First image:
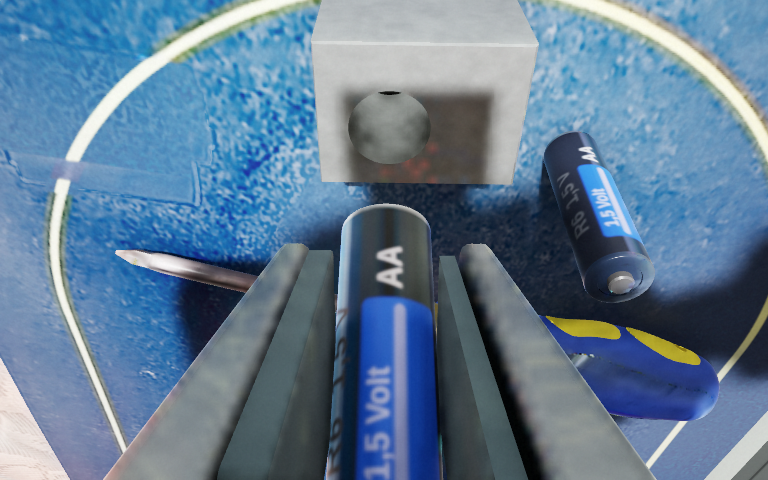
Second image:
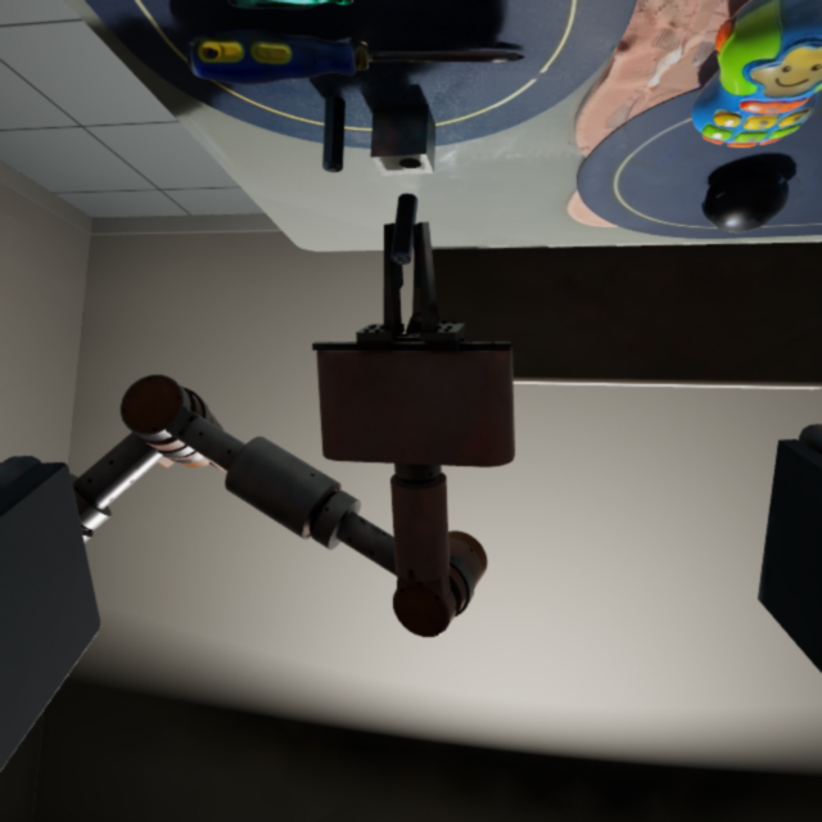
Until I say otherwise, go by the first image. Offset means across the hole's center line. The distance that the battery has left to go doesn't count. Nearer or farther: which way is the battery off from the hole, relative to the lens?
Farther

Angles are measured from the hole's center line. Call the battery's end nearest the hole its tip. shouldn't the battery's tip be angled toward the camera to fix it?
no
